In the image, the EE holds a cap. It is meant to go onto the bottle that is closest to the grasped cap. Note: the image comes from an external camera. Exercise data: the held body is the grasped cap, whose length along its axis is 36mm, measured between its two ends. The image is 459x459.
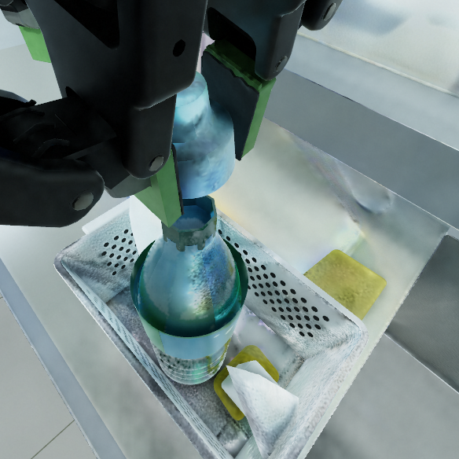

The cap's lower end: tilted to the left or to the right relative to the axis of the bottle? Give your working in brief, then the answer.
Lower end at (191, 164)
30 mm back along its center line: (177, 100)
If it were straight, that would be at (191, 92)
The difference has a component of 13.5 px to the left
At about 3.19 px/mm, that's 13.5 / 3.19 = 4.2 mm
Its top leans asin(4.2 / 30) = 8° that way, so its lower end points to the right
Answer: right

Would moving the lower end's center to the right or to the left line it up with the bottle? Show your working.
Lower end at (191, 164), bottle at (188, 209)
Gap along the axis ≈ 32.4 mm
Pushed straight on, it lands at (192, 215)
Its miss has a component of 3.6 px to the right
Scale that way ≈ 2.05 px/mm
Offset = 3.6 / 2.05 = 1.8 mm
Answer: left

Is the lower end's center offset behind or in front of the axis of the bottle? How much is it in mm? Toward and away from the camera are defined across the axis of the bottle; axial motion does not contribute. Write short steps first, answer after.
Lower end at (191, 164), bottle at (188, 209)
Gap along the axis ≈ 32.4 mm
Pushed straight on, it lands at (192, 215)
Its miss has a component of 6.1 px toward the viewer
Scale that way ≈ 1.58 px/mm
Offset = 6.1 / 1.58 = 3.9 mm
Answer: 3.9 mm in front

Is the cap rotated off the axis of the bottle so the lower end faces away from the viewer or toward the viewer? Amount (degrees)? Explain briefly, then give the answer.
Lower end at (191, 164)
30 mm back along its center line: (177, 100)
If it were straight, that would be at (191, 92)
The difference has a component of 6.6 px toward the viewer
At about 1.7 px/mm, that's 6.6 / 1.7 = 3.9 mm
Its top leans asin(3.9 / 30) = 7° that way, so its lower end points away from the viewer
Answer: 7 degrees away
